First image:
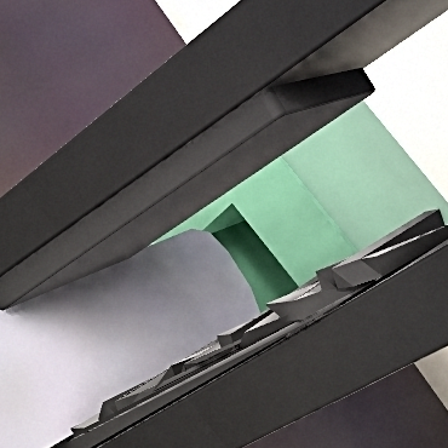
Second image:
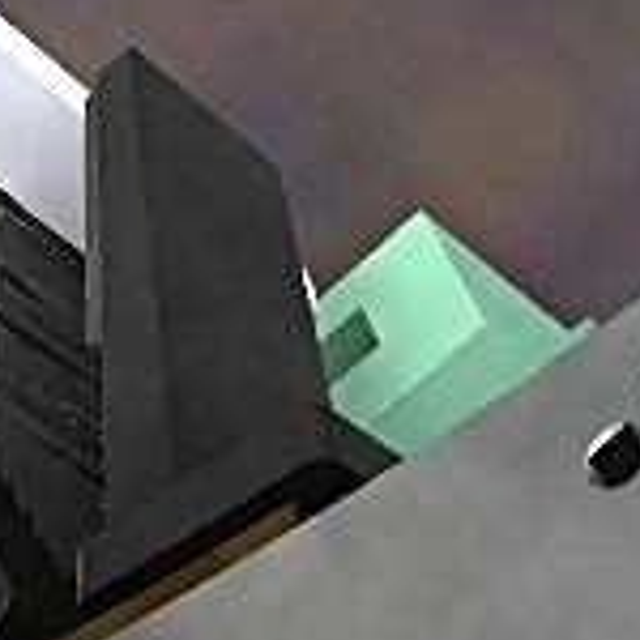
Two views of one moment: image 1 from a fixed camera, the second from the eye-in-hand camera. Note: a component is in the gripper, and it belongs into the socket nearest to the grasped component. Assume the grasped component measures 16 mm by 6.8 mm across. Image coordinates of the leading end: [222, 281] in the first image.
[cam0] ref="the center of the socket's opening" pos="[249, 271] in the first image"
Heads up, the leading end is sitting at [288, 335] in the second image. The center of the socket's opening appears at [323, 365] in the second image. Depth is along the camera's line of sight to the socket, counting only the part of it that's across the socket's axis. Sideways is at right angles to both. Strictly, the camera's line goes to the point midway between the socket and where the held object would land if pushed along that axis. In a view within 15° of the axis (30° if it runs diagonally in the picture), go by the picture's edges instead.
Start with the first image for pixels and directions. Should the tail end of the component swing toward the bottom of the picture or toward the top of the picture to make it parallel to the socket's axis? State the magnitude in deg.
up, 1 degree

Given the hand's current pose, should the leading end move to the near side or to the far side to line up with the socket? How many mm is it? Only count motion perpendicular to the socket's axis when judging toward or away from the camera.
near side, 0.4 mm

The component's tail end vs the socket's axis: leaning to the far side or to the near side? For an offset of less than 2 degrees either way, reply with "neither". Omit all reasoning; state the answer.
far side

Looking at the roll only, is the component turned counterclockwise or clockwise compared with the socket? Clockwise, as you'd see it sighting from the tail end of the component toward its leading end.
clockwise

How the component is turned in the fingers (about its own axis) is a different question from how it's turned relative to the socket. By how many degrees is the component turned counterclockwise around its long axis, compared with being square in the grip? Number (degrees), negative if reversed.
2
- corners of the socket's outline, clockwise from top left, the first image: [190, 241], [232, 203], [311, 302], [266, 339]
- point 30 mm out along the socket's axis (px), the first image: [155, 316]
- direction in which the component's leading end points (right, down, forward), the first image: [0.49, -0.23, 0.84]
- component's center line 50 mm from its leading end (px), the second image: [31, 131]
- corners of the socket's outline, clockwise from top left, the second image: [270, 383], [361, 305], [380, 344], [285, 424]
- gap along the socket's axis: 8.4 mm
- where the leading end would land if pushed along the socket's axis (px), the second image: [325, 361]
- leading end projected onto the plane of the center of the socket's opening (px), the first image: [246, 270]
